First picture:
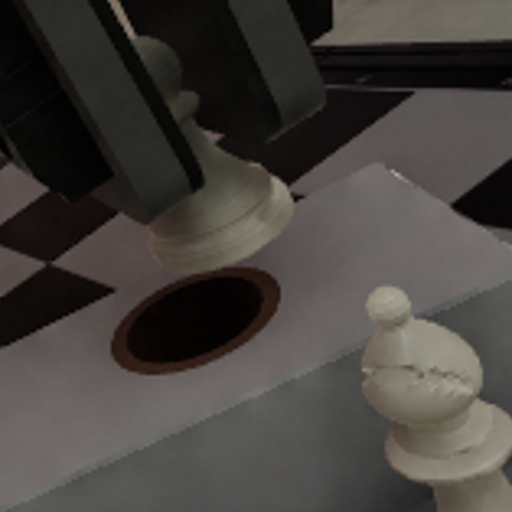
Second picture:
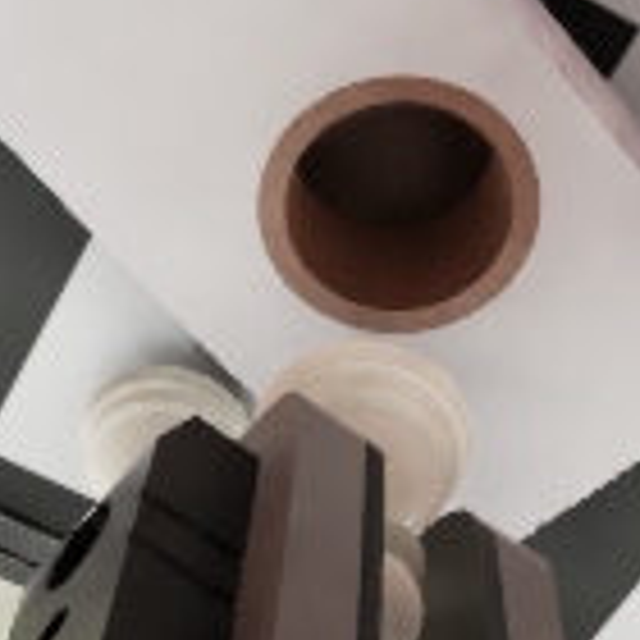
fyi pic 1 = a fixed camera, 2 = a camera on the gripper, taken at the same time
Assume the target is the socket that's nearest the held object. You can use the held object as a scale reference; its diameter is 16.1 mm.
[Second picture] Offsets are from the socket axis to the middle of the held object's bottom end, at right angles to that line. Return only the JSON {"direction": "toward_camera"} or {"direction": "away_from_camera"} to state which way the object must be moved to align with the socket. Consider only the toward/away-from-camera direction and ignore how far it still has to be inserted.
{"direction": "toward_camera"}
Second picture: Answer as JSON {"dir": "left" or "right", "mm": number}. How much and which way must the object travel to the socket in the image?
{"dir": "right", "mm": 3.8}
